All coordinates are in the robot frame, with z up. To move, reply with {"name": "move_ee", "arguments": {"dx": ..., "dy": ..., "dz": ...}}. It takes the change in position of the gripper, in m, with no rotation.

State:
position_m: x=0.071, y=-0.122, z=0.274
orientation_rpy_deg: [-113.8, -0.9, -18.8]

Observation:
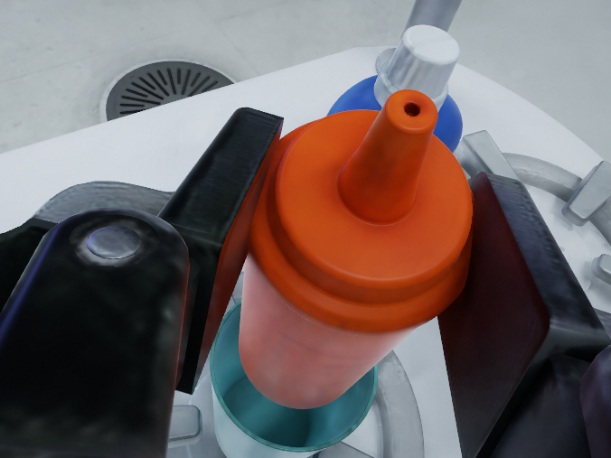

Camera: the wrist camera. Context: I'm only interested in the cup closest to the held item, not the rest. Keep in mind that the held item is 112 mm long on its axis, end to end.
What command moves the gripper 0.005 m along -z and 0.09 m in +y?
{"name": "move_ee", "arguments": {"dx": 0.000, "dy": 0.090, "dz": -0.005}}
